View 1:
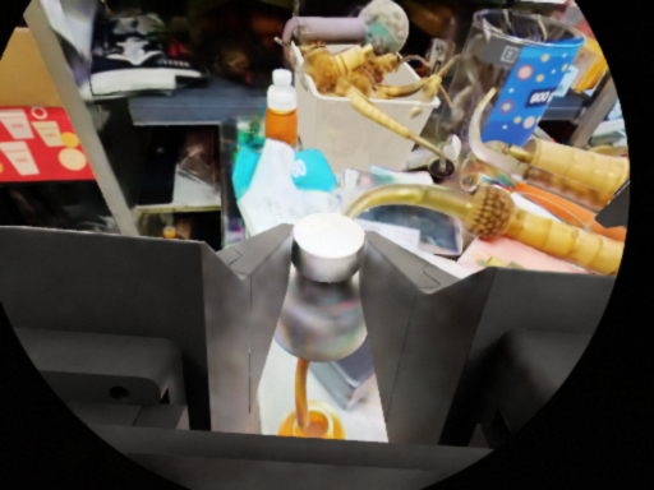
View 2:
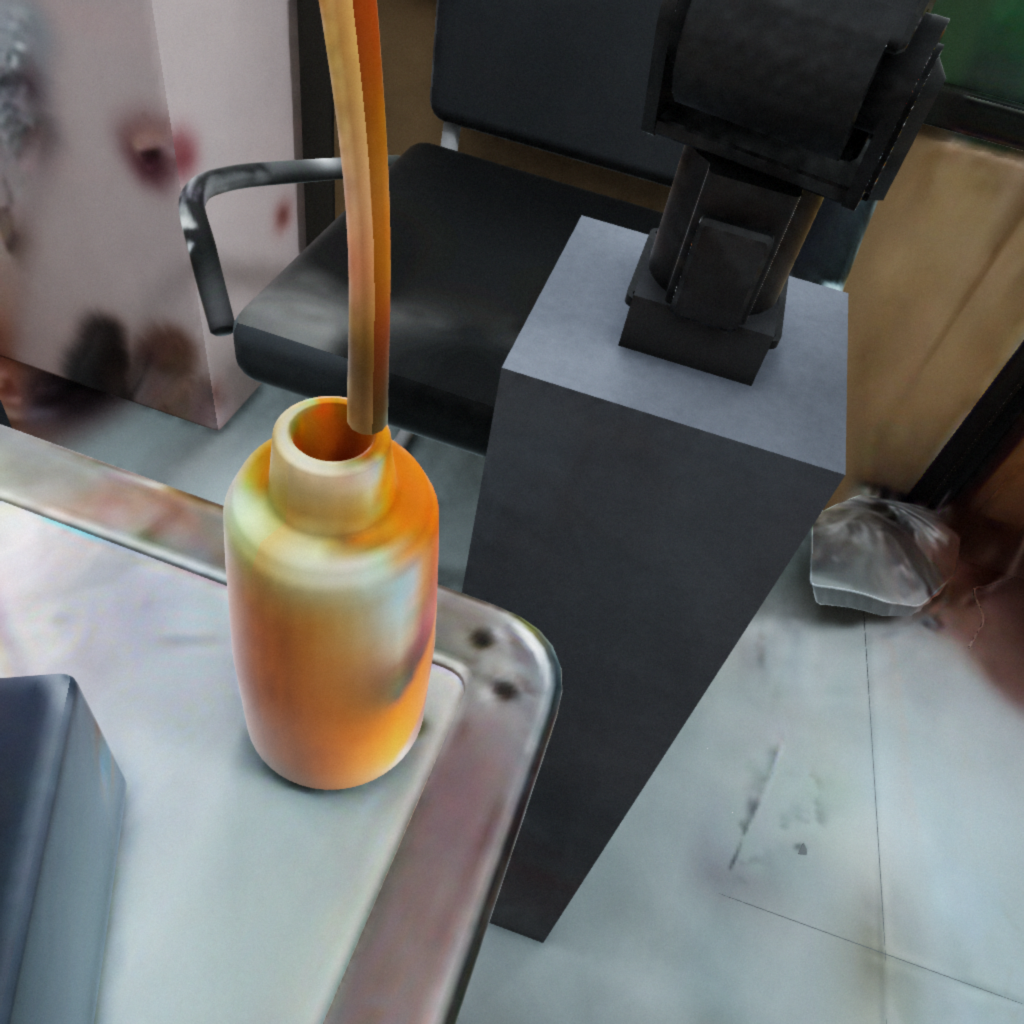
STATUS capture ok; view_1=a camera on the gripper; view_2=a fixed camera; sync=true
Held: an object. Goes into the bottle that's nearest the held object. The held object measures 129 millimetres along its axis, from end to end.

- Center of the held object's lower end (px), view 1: (303, 423)
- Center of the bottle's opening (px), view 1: (314, 424)
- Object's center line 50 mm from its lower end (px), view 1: (308, 372)
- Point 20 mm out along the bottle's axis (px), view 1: (317, 411)
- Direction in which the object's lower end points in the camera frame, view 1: [-0.09, 0.77, 0.64]
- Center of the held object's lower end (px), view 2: (368, 422)
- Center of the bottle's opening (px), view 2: (332, 431)
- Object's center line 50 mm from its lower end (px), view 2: (347, 141)
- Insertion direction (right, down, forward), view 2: [-0.15, 0.66, 0.73]
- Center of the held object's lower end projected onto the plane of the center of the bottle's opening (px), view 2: (367, 443)
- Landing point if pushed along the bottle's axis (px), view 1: (302, 426)

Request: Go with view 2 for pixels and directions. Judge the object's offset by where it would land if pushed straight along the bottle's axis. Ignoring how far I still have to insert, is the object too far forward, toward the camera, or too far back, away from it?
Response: It's too far forward.

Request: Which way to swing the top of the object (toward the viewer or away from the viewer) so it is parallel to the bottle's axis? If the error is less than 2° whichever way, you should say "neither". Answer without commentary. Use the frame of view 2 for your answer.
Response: Away

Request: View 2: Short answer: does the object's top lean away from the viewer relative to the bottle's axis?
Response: No

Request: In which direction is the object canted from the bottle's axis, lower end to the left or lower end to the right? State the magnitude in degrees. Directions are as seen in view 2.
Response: Right, 4°

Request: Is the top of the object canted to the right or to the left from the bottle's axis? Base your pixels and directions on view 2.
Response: Left
